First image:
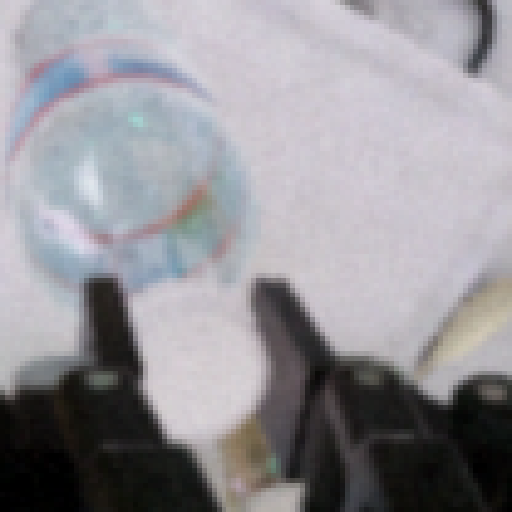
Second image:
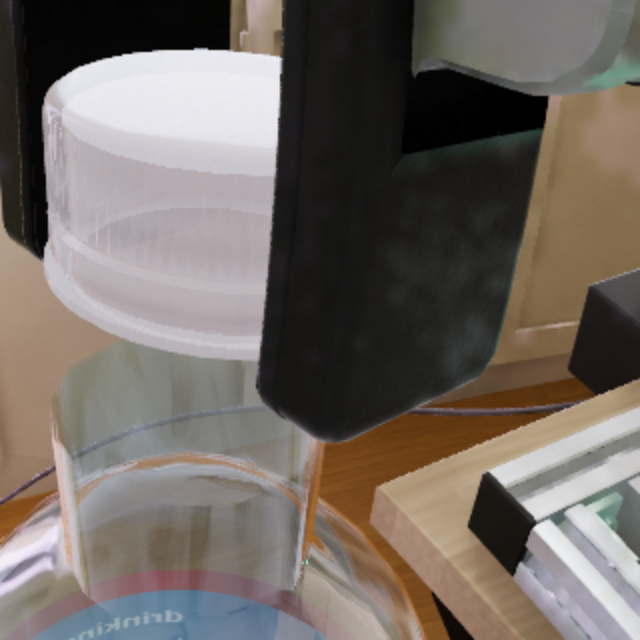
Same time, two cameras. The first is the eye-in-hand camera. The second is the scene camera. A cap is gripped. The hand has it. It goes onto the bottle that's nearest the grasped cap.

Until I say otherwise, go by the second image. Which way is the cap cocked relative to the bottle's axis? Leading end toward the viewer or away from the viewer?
Toward
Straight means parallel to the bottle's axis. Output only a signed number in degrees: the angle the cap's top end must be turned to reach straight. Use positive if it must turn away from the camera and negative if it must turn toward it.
-5
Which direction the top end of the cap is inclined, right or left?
It is inclined to the right.
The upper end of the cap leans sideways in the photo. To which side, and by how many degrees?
Right, 3°
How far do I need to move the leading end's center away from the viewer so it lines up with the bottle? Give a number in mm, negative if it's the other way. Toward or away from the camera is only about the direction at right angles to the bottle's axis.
-1.8
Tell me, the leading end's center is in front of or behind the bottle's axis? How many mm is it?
Behind, 1.8 mm
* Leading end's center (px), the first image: [182, 343]
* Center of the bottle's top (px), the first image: [166, 320]
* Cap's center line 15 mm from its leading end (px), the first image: [195, 385]
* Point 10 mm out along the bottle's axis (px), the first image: [174, 348]
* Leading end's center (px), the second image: [220, 267]
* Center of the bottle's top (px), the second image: [187, 408]
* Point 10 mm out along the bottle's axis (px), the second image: [184, 314]
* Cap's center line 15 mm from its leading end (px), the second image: [224, 90]
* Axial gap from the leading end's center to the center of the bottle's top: 13.5 mm
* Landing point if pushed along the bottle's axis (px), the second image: [221, 396]
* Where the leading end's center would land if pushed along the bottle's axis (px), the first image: [171, 305]
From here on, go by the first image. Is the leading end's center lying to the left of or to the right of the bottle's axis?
Right
